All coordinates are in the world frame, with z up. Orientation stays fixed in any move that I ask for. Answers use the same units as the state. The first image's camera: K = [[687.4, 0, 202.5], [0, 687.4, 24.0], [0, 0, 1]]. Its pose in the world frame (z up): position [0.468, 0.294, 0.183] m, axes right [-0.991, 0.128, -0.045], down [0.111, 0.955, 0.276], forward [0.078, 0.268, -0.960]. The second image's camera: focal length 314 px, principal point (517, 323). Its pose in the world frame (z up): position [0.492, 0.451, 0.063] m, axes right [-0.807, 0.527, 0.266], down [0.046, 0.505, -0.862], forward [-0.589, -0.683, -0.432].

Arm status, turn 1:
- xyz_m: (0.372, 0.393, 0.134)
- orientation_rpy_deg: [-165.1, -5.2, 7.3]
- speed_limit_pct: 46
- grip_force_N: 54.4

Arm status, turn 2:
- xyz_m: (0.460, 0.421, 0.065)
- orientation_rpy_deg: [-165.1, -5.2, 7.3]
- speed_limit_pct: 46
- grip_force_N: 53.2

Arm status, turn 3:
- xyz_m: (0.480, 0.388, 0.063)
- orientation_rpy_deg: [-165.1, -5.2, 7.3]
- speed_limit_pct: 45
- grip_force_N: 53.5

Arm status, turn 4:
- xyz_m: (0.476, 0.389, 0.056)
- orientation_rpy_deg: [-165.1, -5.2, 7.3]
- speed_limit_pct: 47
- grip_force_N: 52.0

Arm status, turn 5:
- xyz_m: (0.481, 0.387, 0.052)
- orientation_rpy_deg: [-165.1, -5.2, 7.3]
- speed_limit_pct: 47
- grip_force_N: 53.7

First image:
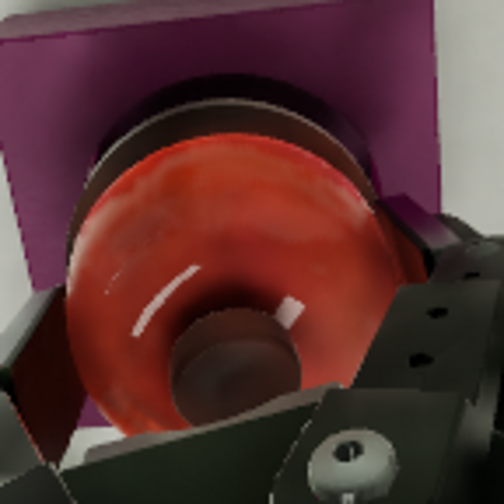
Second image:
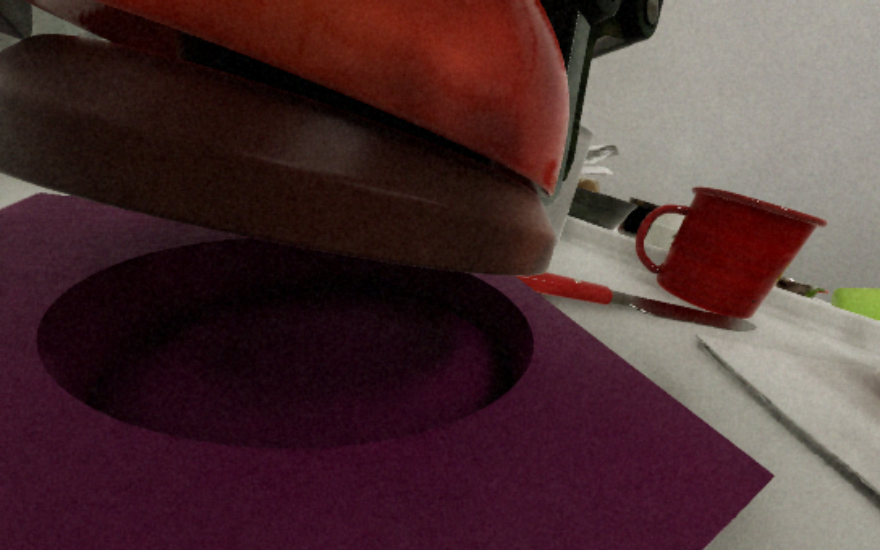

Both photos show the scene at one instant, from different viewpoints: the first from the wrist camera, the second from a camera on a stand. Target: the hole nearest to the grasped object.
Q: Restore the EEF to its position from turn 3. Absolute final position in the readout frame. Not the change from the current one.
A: (0.480, 0.388, 0.063)

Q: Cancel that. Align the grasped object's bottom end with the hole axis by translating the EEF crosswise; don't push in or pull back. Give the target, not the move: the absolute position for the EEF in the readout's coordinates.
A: (0.480, 0.387, 0.052)

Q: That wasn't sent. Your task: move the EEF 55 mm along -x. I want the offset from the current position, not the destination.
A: (-0.055, 0.000, 0.000)
